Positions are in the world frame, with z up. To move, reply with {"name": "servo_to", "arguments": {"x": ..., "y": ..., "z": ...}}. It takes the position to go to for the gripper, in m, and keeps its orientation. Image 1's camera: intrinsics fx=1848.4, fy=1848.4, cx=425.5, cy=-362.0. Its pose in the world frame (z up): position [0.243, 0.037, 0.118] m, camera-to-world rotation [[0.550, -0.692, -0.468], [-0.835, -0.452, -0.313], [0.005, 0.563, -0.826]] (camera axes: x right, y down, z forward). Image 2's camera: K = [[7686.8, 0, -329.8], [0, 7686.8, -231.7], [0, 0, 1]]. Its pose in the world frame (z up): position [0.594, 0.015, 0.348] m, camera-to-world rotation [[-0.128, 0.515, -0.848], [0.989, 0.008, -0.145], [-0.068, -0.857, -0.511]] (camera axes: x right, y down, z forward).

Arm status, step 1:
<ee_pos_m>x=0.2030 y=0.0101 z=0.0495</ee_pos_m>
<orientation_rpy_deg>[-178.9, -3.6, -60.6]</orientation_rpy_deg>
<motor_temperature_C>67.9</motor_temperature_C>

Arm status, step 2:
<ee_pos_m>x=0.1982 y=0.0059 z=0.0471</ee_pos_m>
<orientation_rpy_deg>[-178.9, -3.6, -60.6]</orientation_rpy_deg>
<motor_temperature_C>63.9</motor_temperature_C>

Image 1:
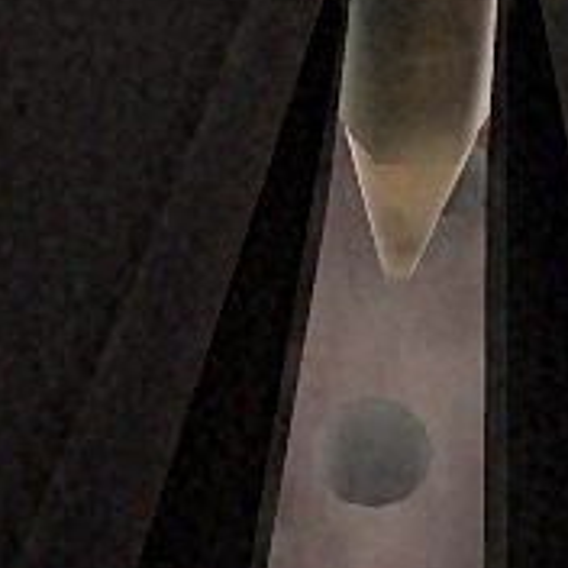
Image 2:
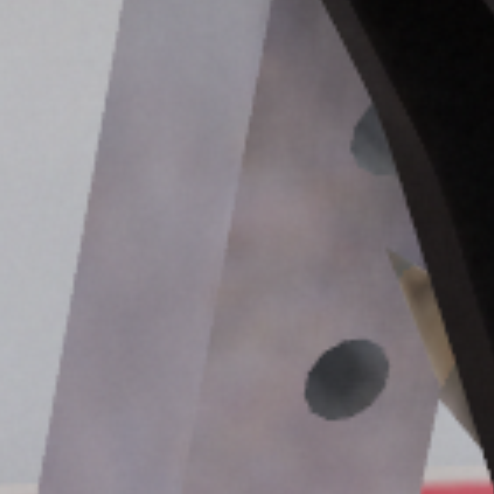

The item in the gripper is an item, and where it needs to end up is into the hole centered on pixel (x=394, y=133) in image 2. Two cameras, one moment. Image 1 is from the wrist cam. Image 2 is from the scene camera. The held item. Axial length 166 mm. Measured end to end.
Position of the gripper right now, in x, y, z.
x=0.1982 y=0.0059 z=0.0471

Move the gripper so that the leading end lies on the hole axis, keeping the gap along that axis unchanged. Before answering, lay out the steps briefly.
Now at x=0.1982 y=0.0059 z=0.0471
Move by x=-0.0005 y=0.0009 z=0.0086
x: 0.1982 - 0.0005 = 0.1977
y: 0.0059 + 0.0009 = 0.0068
z: 0.0471 + 0.0086 = 0.0557
Final answer: {"name": "servo_to", "arguments": {"x": 0.1977, "y": 0.0068, "z": 0.0557}}

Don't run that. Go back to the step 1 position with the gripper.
{"name": "servo_to", "arguments": {"x": 0.2030, "y": 0.0101, "z": 0.0495}}
